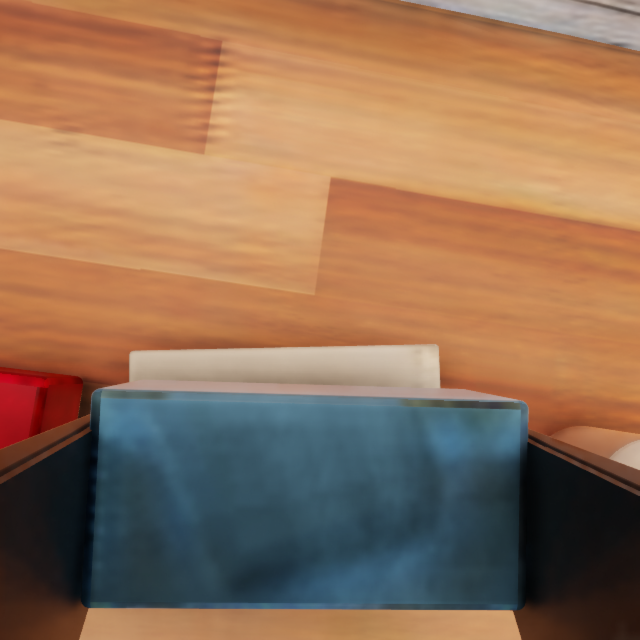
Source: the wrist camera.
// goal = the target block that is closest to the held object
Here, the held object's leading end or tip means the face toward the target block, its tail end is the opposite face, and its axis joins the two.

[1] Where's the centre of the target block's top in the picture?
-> (290, 422)
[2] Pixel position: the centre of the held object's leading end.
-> (303, 463)
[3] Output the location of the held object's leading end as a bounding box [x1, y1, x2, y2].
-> [130, 379, 467, 546]
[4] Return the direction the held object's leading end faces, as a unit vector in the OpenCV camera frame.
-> [-0.07, 0.05, 1.00]
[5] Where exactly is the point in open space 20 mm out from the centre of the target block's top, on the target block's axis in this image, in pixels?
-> (300, 432)
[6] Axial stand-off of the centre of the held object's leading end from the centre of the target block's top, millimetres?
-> Unclear when looking along the axis: about 0 to 13 mm. A side view would help.
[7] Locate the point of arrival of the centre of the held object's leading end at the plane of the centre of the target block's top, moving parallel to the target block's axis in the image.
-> (298, 457)
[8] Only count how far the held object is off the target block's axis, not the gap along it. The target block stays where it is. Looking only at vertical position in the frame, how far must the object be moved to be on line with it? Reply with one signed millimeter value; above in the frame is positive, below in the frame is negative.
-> +6.7 mm
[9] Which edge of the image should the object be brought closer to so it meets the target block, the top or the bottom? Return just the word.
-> top
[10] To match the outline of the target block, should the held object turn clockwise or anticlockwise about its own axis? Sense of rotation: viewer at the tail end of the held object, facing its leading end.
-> anticlockwise
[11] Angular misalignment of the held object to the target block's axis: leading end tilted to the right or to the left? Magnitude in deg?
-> right, 3.1°
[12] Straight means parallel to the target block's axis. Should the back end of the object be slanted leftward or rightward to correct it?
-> It should be slanted rightward.
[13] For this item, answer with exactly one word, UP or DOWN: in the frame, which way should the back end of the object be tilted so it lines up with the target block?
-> UP
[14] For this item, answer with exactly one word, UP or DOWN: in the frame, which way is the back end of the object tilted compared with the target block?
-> DOWN
